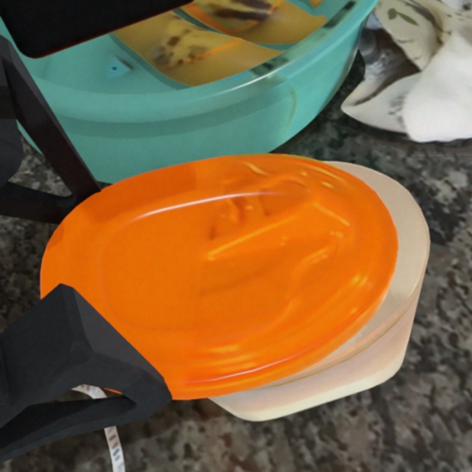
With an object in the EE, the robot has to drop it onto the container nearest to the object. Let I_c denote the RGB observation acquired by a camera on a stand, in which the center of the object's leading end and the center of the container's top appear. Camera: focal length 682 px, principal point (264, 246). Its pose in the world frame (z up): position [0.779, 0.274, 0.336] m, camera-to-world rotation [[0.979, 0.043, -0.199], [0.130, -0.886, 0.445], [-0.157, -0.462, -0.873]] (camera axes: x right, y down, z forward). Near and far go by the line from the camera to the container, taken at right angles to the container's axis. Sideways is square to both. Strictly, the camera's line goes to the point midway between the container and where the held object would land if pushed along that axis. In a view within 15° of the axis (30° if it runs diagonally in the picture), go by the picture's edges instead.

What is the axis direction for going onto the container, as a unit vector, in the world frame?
[0.00, 0.00, -1.00]
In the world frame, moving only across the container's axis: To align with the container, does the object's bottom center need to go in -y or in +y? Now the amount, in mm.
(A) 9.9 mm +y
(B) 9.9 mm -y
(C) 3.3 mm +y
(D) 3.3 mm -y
A
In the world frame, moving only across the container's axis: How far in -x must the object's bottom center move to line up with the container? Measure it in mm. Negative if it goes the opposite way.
-17.1
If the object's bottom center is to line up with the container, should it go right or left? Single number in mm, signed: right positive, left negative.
19.7
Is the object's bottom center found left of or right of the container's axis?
left
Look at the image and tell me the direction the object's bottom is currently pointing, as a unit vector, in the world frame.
[-0.09, -0.19, -0.98]
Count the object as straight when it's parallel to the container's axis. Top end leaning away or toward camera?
away
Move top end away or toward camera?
toward
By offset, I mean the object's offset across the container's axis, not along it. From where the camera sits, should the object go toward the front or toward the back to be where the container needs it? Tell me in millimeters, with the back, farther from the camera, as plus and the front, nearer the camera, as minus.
+0.9 mm
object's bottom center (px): (223, 269)
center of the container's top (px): (277, 263)
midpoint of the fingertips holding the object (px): (127, 300)
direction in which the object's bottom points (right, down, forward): [0.05, 0.61, 0.79]
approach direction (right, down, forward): [0.16, 0.46, 0.87]
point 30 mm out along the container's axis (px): (265, 226)
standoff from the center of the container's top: 13.9 mm
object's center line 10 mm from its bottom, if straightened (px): (217, 256)
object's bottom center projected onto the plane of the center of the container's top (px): (231, 284)
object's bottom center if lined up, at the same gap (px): (272, 247)
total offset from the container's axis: 19.7 mm
